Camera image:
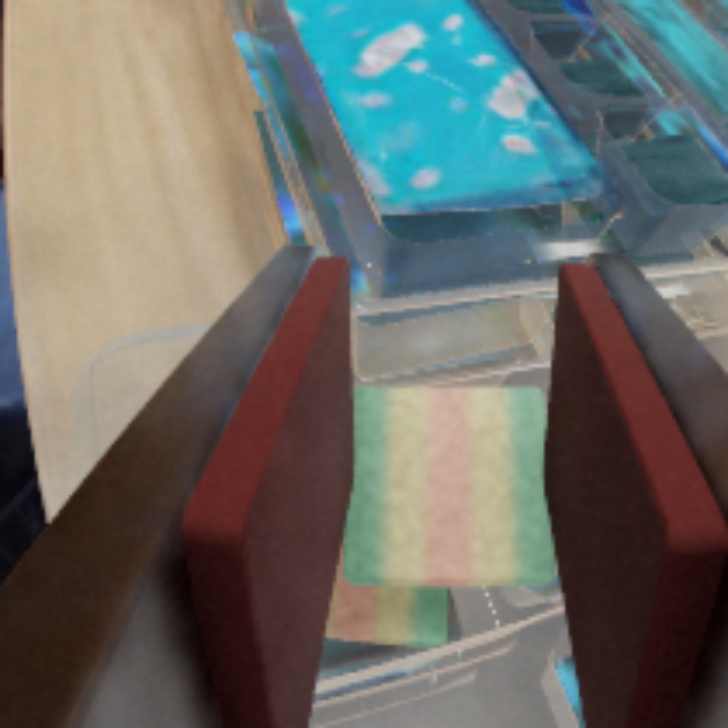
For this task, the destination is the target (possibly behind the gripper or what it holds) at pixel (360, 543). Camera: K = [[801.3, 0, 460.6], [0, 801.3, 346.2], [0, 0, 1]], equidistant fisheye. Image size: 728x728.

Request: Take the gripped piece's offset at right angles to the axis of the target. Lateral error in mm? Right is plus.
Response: 6 mm
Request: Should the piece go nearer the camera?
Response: Yes
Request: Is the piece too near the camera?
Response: No
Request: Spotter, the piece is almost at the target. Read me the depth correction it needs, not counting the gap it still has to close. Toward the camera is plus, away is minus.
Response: +5 mm
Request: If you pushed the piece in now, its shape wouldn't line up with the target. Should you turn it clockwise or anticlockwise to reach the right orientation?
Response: Turn it clockwise.
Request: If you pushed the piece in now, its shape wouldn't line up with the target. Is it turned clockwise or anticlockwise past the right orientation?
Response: It's turned anticlockwise past it.
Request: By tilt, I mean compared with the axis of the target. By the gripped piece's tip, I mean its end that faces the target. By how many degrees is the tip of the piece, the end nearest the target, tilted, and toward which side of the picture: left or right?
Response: 10° to the right
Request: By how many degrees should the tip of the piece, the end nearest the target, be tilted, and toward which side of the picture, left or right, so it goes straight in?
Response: 10° to the left
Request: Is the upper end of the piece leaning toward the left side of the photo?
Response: Yes
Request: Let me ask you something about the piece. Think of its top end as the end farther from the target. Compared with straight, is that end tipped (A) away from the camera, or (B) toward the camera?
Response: B
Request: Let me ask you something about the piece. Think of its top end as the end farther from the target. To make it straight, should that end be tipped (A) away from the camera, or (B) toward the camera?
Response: A
